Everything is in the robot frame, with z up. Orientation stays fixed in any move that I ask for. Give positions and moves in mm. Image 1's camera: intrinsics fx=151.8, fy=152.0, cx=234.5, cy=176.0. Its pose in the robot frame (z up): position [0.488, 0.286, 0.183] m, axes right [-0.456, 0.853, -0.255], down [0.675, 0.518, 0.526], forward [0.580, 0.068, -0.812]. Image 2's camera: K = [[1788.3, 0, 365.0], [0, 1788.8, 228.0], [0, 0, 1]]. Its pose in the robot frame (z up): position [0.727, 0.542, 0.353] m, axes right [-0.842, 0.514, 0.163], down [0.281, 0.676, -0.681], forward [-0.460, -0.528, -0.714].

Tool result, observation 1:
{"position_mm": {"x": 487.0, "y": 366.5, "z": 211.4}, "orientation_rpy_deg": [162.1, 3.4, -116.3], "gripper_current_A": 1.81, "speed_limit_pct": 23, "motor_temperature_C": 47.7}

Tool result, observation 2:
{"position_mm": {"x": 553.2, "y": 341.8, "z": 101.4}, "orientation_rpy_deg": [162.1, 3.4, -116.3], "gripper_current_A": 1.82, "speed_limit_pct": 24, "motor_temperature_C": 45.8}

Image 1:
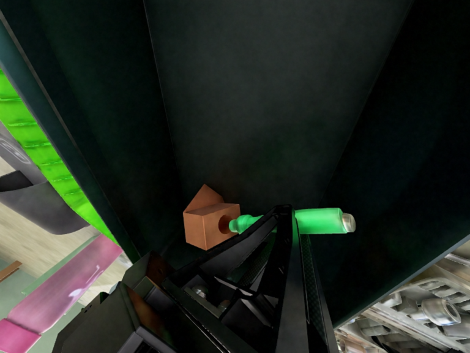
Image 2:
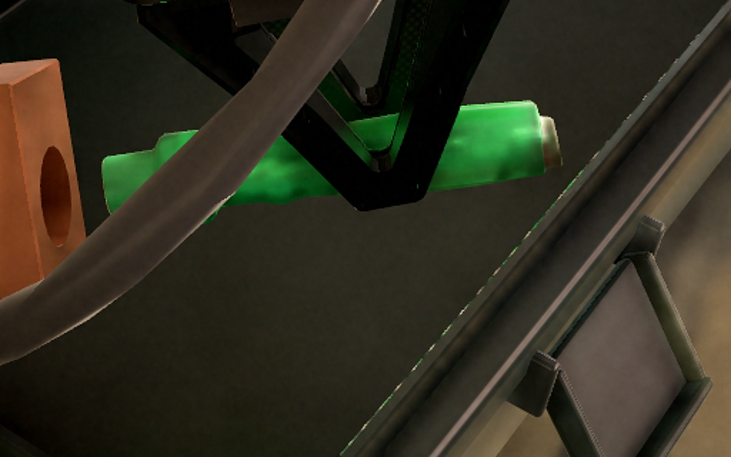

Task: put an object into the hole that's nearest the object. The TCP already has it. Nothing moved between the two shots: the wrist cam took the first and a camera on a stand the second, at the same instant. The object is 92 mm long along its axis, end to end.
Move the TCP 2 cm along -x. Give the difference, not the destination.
{"x": -20.0, "y": 0.0, "z": 0.0}

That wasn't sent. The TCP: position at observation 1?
{"x": 487.0, "y": 366.5, "z": 211.4}
